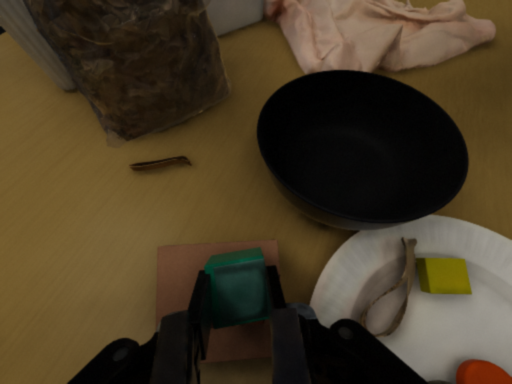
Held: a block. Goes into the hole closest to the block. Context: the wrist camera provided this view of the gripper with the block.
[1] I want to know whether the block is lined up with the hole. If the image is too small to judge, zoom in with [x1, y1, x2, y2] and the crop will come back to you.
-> [160, 194, 350, 384]
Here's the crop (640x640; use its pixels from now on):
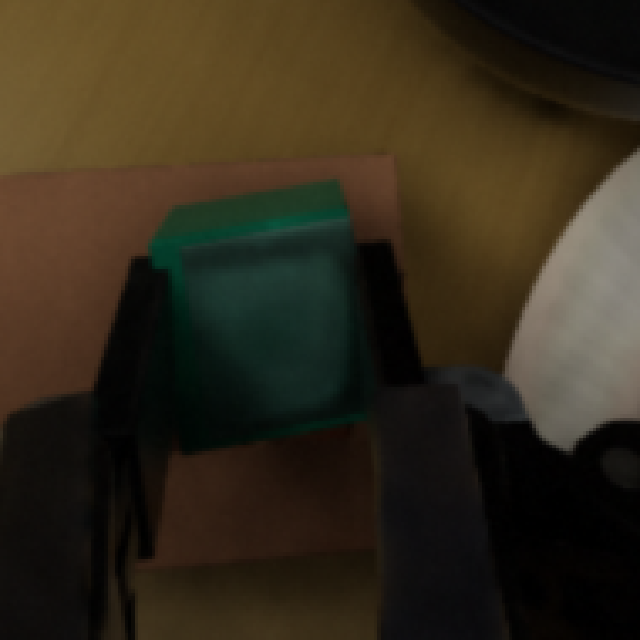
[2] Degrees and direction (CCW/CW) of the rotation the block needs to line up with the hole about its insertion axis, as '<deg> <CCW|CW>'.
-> 7 CW
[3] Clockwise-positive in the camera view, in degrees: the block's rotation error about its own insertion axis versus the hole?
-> -7°
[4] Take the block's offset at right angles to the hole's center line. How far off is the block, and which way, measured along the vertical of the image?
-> 13.5 mm toward the top
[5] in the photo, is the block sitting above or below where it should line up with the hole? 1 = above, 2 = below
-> 1
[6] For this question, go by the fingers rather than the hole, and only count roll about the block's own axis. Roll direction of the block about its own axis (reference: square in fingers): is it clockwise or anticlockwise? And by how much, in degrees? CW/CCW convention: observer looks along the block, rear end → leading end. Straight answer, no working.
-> anticlockwise, 5°
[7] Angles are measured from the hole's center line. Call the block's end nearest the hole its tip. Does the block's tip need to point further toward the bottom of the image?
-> Yes
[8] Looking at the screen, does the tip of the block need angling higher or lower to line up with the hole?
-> Lower
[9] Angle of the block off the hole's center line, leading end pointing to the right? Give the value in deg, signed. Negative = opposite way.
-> 1
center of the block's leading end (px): (269, 281)
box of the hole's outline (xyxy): [163, 240, 353, 453]
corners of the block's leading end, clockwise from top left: (170, 206), (339, 177), (368, 355), (198, 387)
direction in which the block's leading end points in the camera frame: [-0.04, 0.04, 1.00]
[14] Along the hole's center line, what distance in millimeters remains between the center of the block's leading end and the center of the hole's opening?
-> Hard to tell when looking along the axis: probably 7 to 26 mm. A side view would settle it.
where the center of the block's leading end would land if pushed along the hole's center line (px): (269, 273)
